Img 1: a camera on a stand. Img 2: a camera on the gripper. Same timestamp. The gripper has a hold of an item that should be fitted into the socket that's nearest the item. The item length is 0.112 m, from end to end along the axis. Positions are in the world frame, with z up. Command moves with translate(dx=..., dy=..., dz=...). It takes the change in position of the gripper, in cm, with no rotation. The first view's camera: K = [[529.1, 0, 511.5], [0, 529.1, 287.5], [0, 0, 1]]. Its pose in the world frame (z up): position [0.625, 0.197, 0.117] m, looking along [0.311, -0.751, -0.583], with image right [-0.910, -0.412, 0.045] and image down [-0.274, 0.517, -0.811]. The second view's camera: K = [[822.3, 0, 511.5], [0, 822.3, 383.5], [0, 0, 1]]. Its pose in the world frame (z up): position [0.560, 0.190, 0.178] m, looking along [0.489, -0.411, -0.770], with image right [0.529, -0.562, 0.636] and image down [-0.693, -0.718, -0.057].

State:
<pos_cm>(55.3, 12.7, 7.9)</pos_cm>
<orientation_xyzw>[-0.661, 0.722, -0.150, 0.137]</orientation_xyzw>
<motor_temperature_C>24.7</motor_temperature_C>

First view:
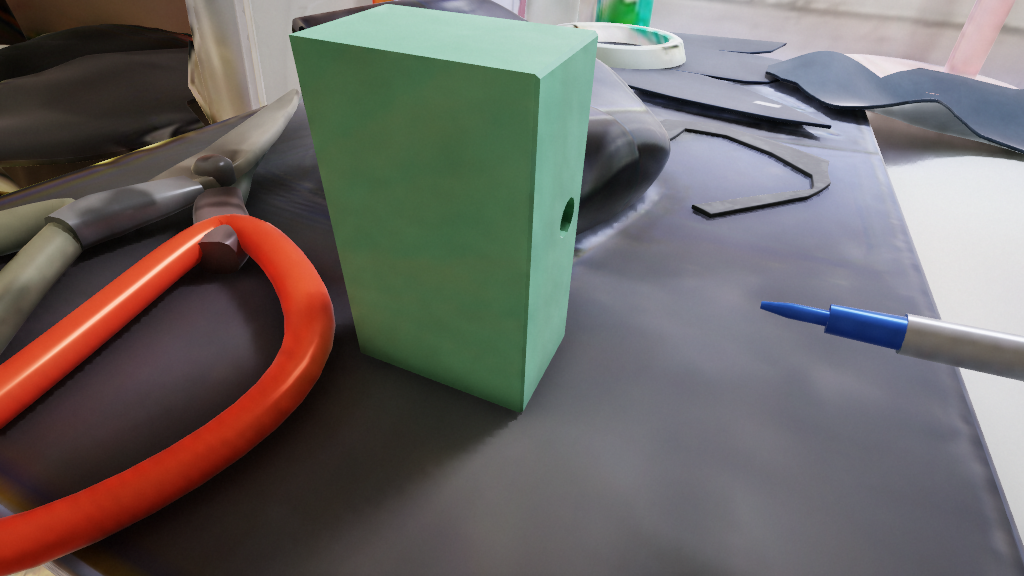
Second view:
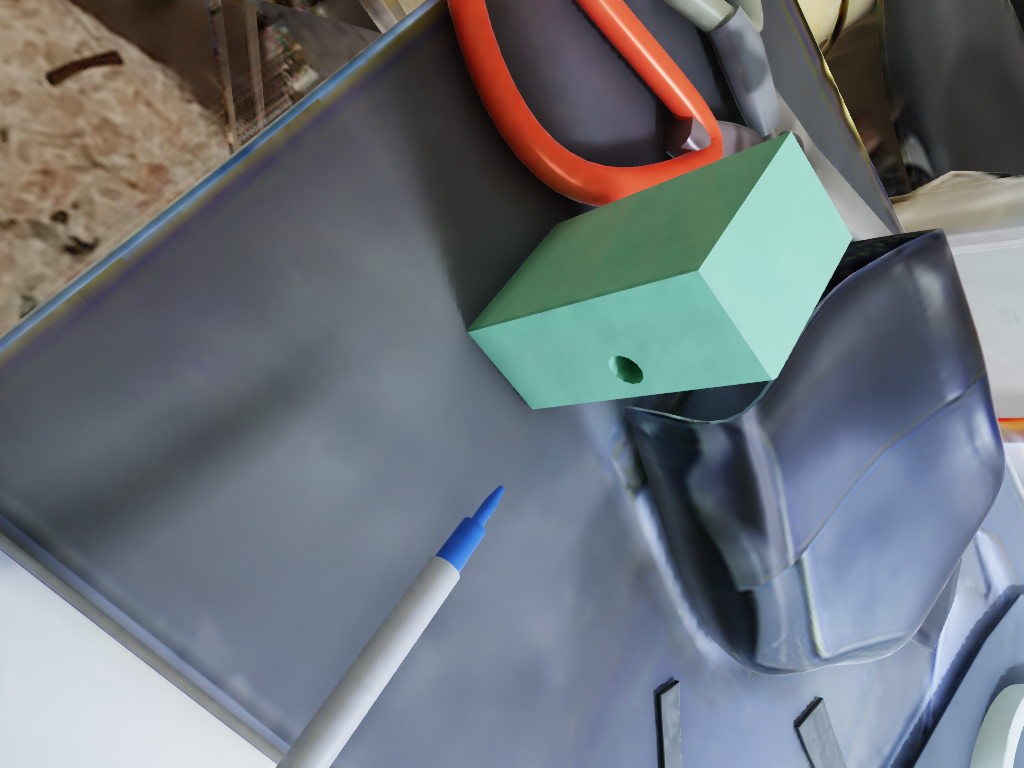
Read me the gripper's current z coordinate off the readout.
7.9 cm

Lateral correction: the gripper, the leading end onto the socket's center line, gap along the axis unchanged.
translate(dx=0.0, dy=-0.5, dz=0.4)
